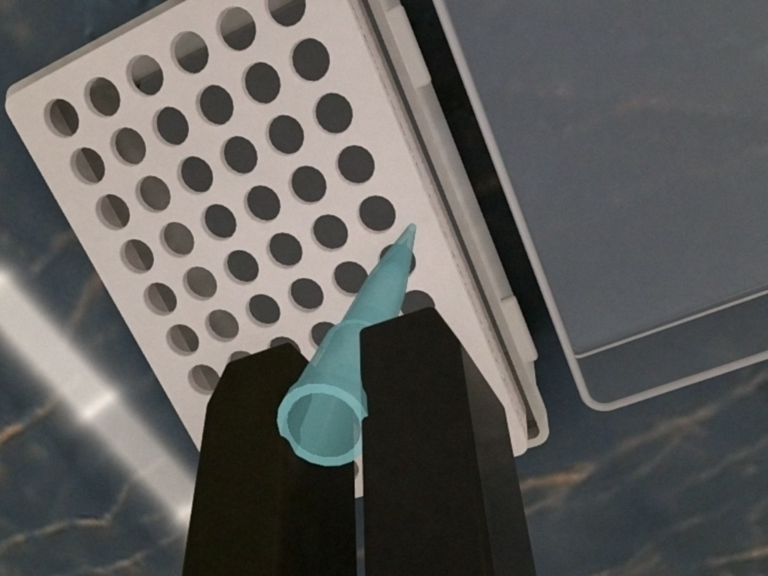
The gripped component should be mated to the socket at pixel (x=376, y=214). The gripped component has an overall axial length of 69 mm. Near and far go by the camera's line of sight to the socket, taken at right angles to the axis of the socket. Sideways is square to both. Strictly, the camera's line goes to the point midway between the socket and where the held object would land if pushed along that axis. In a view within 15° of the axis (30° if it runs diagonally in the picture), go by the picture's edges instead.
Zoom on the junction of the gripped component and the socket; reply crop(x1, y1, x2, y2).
crop(310, 140, 480, 310)
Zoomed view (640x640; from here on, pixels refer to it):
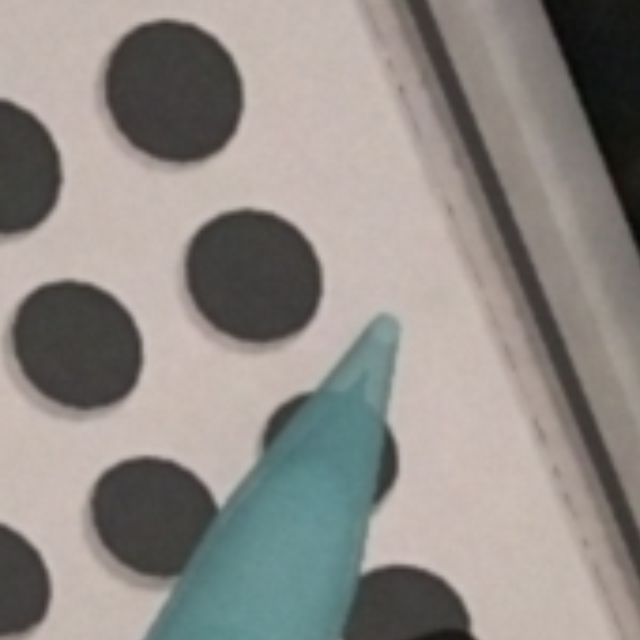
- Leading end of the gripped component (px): [385, 327]
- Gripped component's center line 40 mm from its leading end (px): [247, 628]
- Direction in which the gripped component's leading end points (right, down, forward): [0.17, -0.36, 0.92]
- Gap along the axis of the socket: 0.22 cm
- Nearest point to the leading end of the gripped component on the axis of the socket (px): [242, 292]
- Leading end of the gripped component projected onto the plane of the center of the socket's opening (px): [390, 317]
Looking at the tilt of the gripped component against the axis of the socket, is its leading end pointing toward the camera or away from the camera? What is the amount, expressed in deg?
Toward, 1 degree
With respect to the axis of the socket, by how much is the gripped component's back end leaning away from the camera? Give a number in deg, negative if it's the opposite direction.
1
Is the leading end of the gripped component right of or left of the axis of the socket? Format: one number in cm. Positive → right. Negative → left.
0.73
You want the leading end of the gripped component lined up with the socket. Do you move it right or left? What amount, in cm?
Left, 0.73 cm
